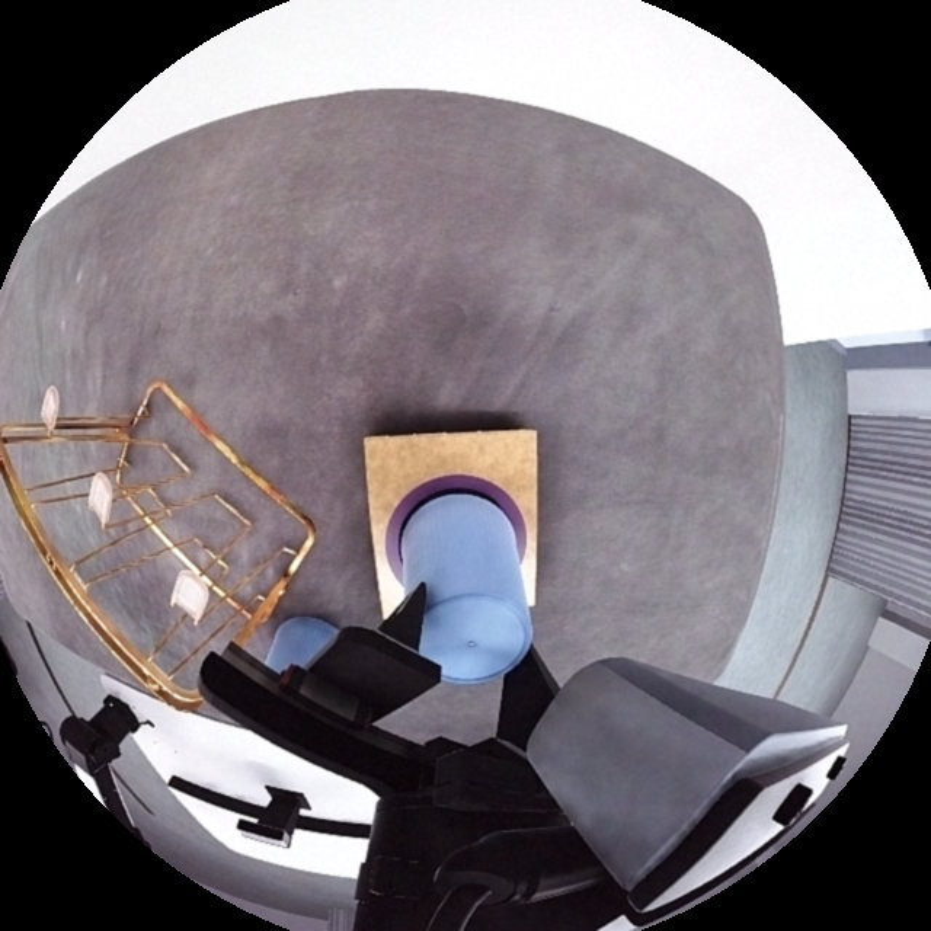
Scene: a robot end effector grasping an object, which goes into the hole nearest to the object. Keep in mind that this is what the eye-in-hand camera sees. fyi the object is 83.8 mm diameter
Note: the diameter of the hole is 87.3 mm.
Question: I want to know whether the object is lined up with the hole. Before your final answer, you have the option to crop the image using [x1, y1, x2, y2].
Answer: [340, 390, 620, 670]
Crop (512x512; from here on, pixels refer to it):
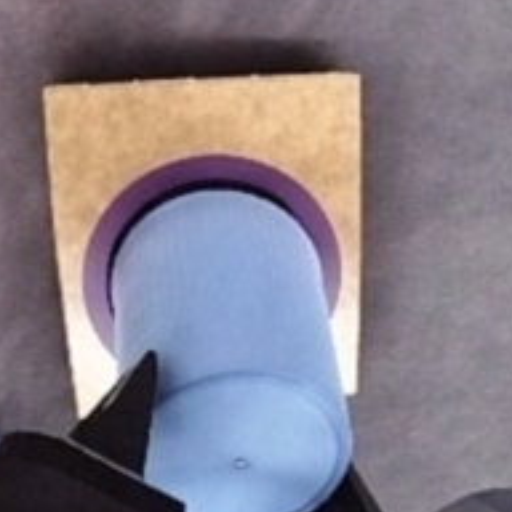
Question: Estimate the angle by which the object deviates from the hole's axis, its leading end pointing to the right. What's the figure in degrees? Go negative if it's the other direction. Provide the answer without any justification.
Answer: 4
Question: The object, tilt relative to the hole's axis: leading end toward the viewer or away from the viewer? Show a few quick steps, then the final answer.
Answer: If it were straight, the object would be seen about 22° from end-on
It's seen about 25° from end-on
Its tail end leans 25 - 22 = 3° away from the viewer, so its leading end points toward the viewer
=> toward
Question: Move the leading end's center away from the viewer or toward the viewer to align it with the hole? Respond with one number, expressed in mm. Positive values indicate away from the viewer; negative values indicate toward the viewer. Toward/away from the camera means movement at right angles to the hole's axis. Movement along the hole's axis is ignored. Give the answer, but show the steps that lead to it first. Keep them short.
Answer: Leading end at (217, 289), hole at (214, 284)
Gap along the axis ≈ 3.9 mm
Pushed straight in, it lands at (216, 286)
Its miss has a component of 2.3 px away from the viewer
Scale that way ≈ 2.29 px/mm
Offset = 2.3 / 2.29 = 1.0 mm
=> -1.0
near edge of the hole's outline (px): (183, 183)
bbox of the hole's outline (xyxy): [106, 179, 319, 378]
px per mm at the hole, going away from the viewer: 2.3
